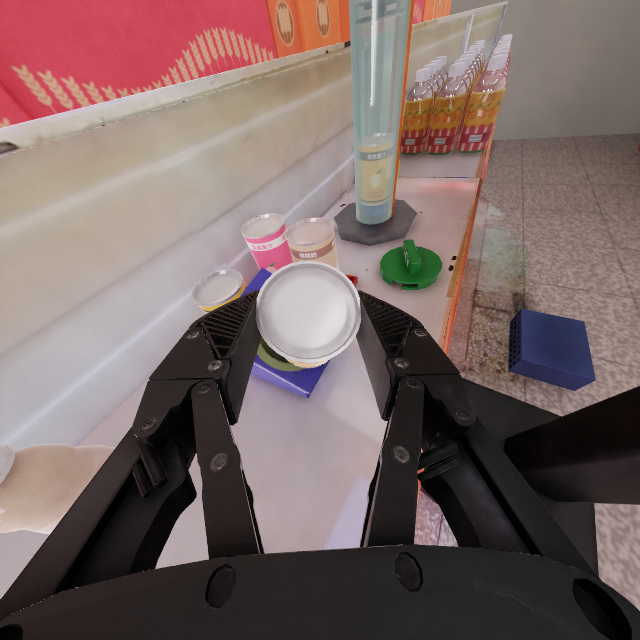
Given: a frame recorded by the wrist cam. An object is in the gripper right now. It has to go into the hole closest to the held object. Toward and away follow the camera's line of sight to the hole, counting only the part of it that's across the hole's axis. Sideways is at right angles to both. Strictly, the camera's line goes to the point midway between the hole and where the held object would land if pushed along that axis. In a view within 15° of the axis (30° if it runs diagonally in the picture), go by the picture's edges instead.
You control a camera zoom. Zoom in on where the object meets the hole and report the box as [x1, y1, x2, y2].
[180, 250, 370, 440]
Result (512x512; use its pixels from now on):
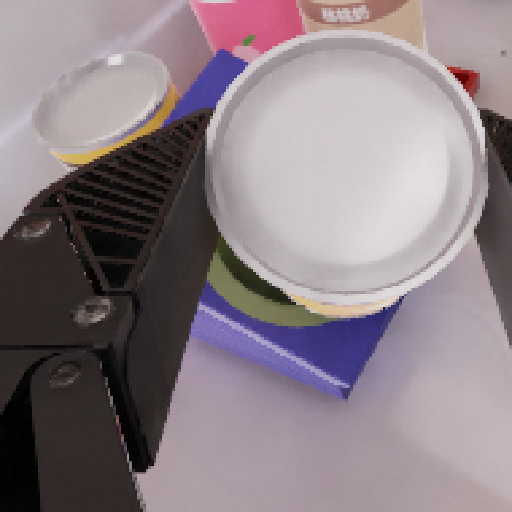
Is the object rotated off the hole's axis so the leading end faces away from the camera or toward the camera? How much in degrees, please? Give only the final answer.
7° away
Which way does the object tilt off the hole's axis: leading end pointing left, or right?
right
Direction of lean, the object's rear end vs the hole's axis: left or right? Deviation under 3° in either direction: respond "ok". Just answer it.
left
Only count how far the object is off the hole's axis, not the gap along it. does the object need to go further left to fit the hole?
yes
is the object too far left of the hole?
no
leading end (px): (346, 233)
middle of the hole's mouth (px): (300, 217)
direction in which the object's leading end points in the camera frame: [-0.05, 0.25, 0.97]
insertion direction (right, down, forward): [-0.22, 0.30, 0.93]
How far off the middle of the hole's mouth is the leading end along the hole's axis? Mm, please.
Unclear at this size: roughly 1 to 24 mm. A closer look would settle it.
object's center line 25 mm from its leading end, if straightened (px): (359, 216)
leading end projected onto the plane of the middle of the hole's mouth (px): (343, 237)
